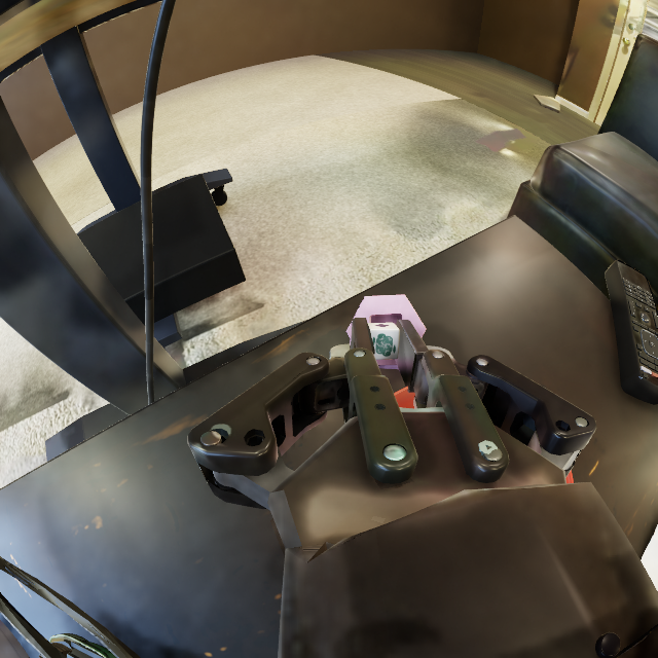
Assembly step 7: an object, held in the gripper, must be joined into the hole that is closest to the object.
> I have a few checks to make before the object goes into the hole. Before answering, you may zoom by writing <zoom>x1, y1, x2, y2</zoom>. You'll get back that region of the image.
<zoom>320, 280, 430, 390</zoom>
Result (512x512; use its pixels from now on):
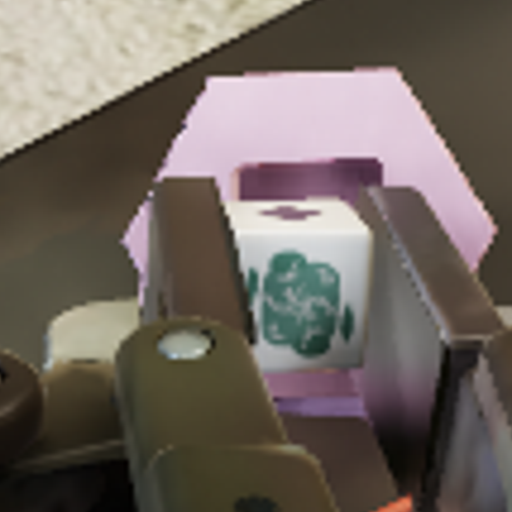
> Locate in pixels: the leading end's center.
[275, 265]
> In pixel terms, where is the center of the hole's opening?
[308, 236]
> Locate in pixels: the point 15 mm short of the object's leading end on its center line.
[296, 302]
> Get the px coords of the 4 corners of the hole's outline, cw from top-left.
[230, 161], [381, 156], [386, 312], [235, 316]
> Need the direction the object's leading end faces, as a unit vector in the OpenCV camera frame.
[0.00, -0.24, 0.97]
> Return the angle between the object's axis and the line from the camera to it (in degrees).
18 degrees
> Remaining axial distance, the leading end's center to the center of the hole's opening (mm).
Hard to tell when looking along the axis: probably 0 to 8 mm. A side view would settle it.
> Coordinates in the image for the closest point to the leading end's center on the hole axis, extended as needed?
[306, 237]
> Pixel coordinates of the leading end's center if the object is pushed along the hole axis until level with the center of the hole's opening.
[277, 263]
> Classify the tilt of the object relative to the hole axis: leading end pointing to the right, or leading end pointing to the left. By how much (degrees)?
left, 12 degrees
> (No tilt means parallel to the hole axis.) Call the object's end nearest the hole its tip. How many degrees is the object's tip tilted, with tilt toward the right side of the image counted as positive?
-12°
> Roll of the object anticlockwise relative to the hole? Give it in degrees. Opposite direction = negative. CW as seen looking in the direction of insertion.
-4
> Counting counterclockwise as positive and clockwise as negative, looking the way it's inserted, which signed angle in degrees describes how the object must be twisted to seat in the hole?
4°
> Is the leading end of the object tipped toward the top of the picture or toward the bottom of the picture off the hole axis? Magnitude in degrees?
up, 12 degrees
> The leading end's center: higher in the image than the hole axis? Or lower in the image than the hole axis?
lower
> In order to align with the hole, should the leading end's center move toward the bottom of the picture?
no
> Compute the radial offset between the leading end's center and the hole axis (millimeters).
4.9 mm
